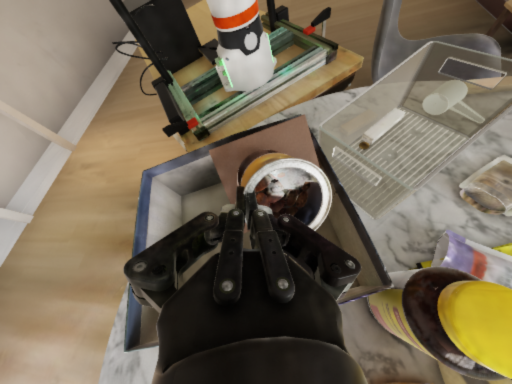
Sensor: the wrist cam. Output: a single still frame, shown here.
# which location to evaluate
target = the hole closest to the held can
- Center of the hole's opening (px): (266, 179)
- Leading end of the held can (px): (274, 186)
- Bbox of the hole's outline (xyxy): [237, 149, 296, 208]
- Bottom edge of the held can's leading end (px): (272, 217)
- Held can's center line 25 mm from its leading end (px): (279, 192)
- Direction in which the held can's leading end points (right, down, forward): [-0.14, -0.31, 0.94]

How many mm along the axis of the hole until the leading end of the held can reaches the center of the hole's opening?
Can't tell exactly from nearly end-on: roughly 16 to 43 mm. A look from the side would help.
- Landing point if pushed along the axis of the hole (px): (270, 182)

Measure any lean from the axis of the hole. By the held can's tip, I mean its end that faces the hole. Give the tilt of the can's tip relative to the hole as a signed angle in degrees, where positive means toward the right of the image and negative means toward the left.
-5°

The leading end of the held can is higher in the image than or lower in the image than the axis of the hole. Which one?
Lower

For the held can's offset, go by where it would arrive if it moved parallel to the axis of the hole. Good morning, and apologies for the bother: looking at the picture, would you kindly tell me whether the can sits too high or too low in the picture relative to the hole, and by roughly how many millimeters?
Too low, by 4 mm

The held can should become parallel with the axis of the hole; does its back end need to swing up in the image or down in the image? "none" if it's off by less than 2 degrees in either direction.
Up

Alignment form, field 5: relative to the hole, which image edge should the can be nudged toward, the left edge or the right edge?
Left edge
